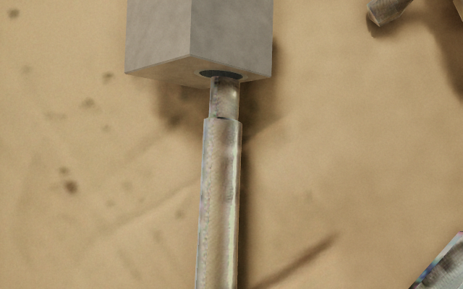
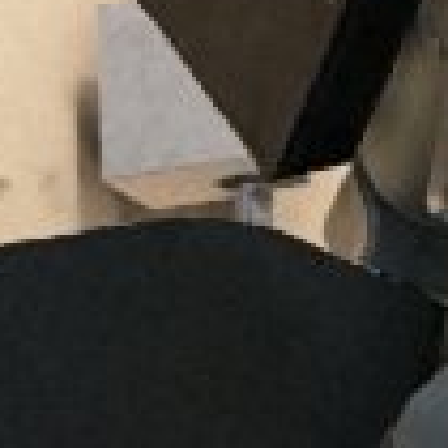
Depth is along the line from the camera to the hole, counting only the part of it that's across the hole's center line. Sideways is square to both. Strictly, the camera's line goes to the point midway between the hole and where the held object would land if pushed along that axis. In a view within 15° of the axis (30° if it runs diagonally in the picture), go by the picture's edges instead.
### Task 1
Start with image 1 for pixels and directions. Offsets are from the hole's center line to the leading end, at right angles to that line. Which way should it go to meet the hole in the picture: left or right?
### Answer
Left
